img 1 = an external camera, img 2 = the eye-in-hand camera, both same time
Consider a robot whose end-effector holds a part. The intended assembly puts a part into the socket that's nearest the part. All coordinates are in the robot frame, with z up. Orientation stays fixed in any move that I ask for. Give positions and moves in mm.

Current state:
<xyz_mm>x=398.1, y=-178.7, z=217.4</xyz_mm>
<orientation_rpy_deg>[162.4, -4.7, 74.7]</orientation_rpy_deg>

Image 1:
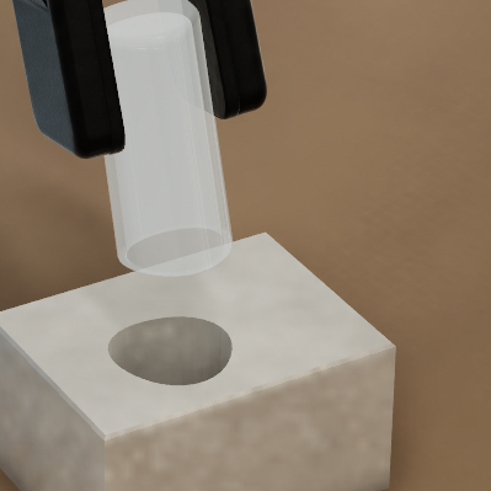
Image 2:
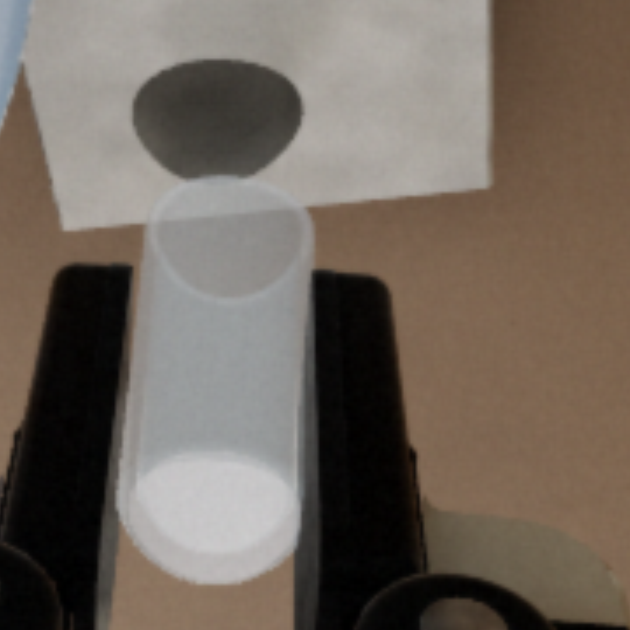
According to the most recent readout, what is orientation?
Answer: [162.4, -4.7, 74.7]
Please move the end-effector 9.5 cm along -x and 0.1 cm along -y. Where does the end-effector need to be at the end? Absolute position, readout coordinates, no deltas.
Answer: x=303.1, y=-179.7, z=217.4
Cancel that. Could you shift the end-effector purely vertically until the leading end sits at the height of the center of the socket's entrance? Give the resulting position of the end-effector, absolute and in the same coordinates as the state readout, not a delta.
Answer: x=398.1, y=-178.7, z=201.4
